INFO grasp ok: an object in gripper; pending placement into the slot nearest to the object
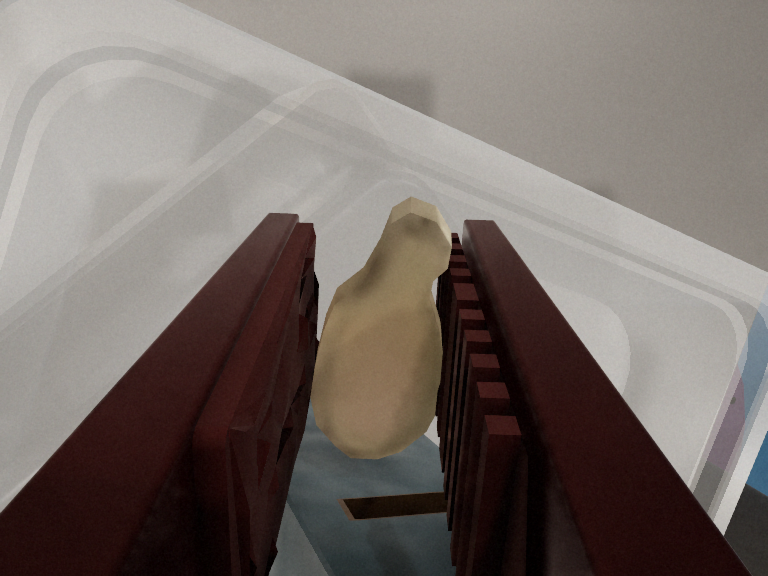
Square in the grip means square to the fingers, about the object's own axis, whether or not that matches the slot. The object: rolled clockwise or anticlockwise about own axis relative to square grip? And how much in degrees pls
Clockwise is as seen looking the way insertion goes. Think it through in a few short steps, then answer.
Across its leading end, its midline runs from [338, 449] to [396, 453]
Square in the fingers, that would run from [338, 447] to [396, 455]
So it's rolled about 5° anticlockwise
Answer: 5 degrees anticlockwise

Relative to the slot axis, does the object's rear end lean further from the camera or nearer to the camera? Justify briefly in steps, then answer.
If it were straight, the object would be seen about 67° from end-on
It's seen about 43° from end-on
Its rear end leans 67 - 43 = 24° nearer to the camera, so its leading end points further from the camera
Answer: Nearer

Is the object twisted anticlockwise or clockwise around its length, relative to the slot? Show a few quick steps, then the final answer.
Across its leading end, its midline runs from [338, 449] to [396, 453]
Matched to the slot, that would run from [339, 456] to [394, 446]
So it's rolled about 18° clockwise
Answer: Clockwise
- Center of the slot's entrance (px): [410, 504]
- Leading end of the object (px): [367, 451]
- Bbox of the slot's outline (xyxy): [340, 491, 476, 520]
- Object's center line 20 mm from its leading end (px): [392, 326]
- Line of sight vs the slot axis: 63 degrees
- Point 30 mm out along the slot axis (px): [454, 281]
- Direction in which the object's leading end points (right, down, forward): [-0.15, 0.84, 0.52]
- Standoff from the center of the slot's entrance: 6.3 mm
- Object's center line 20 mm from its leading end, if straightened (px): [395, 300]
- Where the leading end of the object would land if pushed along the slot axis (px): [359, 496]
